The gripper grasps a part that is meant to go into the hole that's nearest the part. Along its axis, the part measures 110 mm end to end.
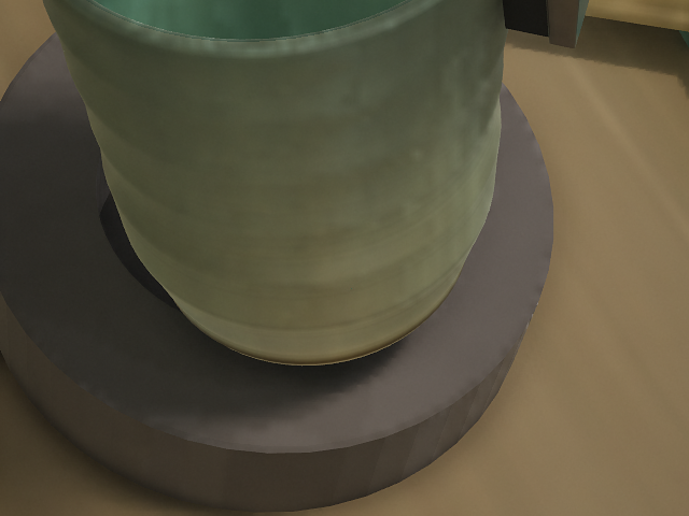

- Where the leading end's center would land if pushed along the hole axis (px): [309, 270]
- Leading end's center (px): [314, 245]
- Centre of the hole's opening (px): [270, 189]
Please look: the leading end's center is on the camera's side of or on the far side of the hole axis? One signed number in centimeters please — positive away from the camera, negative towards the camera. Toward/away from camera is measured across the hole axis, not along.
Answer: -1.83
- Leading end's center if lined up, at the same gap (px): [275, 162]
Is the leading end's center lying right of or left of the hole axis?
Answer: Right
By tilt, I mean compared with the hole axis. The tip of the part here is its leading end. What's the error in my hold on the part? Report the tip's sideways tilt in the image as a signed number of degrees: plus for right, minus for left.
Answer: 11°
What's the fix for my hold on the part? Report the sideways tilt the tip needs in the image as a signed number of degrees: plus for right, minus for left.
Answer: -11°
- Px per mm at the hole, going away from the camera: 3.9
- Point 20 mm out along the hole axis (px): [279, 137]
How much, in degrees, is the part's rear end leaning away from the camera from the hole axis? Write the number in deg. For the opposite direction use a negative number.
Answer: 1
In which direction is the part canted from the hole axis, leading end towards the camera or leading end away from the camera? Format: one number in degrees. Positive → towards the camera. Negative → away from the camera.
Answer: 1
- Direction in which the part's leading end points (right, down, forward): [0.07, 0.55, 0.83]
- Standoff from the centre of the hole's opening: 1.05 cm
